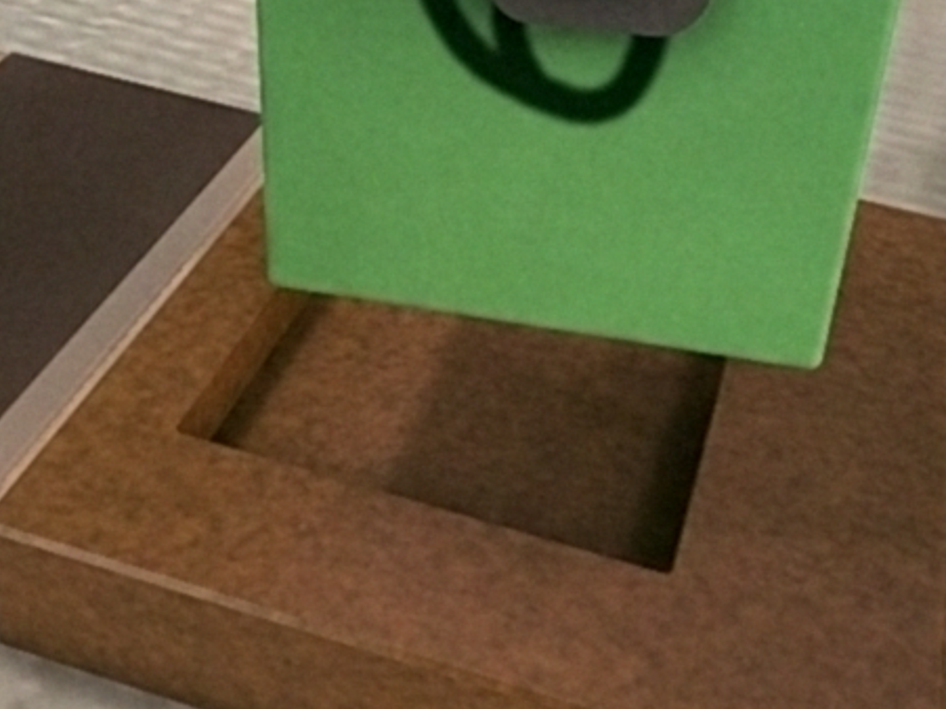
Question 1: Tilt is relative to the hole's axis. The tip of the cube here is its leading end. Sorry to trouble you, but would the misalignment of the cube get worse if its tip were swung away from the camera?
No
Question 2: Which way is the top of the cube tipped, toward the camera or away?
away
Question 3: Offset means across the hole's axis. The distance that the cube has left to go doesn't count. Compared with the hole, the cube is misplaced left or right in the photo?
Right
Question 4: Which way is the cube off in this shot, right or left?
It's off to the right.
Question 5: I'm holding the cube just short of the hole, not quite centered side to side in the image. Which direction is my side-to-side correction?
Leftward.
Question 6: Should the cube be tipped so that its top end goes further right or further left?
right
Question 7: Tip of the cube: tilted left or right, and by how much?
Right by 5°
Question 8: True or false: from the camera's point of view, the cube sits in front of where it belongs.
True
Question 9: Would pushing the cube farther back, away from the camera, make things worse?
No
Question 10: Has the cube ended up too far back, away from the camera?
No
